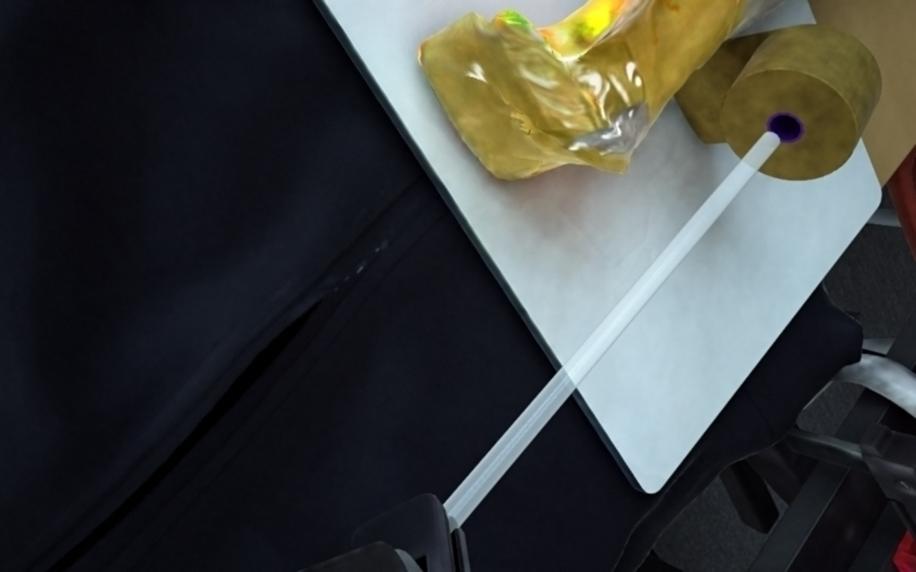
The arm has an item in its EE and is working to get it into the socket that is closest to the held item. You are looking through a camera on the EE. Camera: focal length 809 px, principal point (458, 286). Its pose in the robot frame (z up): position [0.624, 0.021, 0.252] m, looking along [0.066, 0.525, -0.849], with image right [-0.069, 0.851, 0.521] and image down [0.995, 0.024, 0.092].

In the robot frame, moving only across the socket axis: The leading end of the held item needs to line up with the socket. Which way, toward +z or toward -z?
+z
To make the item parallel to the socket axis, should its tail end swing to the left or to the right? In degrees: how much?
6 degrees right
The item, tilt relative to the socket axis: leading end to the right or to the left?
right
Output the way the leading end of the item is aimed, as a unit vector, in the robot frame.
[-0.62, 0.77, -0.13]
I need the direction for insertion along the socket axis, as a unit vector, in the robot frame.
[-0.68, 0.71, -0.20]
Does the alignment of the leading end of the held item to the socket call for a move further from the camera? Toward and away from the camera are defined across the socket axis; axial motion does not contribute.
no
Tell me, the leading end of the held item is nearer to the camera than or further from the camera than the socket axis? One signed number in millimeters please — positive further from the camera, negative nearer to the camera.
1.6
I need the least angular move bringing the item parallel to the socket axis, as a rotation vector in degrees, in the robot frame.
[-4, -2, 5]
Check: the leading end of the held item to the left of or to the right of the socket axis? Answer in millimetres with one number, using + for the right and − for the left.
-1.9
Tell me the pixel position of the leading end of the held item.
(771, 139)
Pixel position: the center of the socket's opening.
(785, 127)
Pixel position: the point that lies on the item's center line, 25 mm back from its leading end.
(733, 183)
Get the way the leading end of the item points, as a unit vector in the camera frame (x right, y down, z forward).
[0.63, -0.61, 0.47]
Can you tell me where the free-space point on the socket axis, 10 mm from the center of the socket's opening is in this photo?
(774, 146)
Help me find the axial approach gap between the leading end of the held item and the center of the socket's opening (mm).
6.1
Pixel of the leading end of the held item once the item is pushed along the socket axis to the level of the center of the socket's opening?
(777, 128)
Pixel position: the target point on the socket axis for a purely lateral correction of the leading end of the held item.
(778, 139)
